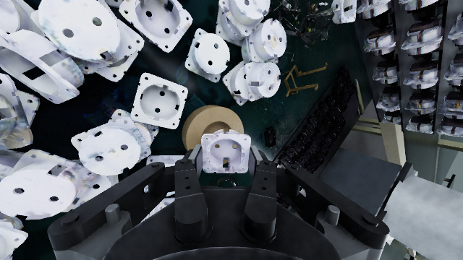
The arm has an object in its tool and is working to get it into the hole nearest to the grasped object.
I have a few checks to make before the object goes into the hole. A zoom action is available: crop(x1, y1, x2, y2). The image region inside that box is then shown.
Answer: crop(170, 80, 270, 180)
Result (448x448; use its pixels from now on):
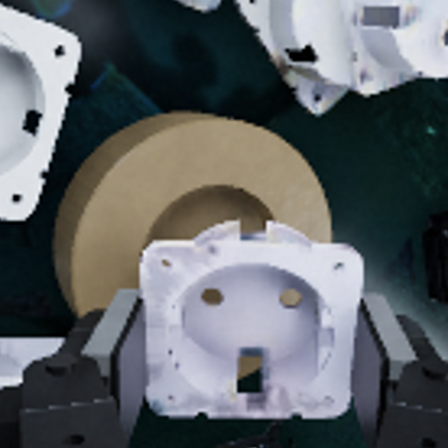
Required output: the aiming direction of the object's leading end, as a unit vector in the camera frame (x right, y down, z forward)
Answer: [-0.03, -0.41, 0.91]
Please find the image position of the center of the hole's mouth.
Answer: [214, 260]
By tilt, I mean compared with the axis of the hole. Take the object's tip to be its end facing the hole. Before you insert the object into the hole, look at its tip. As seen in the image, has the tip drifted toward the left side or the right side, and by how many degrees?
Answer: The right side, 26 degrees
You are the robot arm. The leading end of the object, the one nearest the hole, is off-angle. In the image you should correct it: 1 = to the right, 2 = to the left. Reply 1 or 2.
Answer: 2
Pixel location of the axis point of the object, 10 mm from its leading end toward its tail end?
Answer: [251, 316]
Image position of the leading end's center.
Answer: [251, 295]
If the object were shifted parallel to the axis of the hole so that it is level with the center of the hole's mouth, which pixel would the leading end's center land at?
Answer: [213, 268]
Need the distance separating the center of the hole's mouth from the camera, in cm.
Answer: 18.8 cm
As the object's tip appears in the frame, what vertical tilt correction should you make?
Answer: Tip tilted down
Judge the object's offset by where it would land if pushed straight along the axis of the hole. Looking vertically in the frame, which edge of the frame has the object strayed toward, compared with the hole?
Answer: The bottom edge
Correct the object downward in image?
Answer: No
